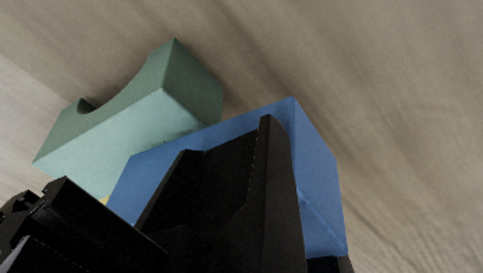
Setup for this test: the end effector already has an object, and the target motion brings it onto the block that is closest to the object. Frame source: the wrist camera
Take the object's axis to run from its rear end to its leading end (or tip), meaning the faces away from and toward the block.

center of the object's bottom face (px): [226, 156]
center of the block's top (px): [123, 154]
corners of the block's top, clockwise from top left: [28, 165], [161, 87], [223, 143], [95, 203]
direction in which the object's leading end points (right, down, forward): [0.14, -0.58, 0.80]
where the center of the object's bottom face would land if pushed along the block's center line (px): [226, 144]
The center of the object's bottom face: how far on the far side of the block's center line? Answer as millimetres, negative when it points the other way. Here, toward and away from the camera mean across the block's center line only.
-12.5
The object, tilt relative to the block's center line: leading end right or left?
right
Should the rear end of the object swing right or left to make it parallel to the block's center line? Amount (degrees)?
right, 9 degrees
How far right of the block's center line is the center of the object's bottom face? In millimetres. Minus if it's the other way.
33.1
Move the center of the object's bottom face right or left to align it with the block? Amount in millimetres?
left, 33.1 mm
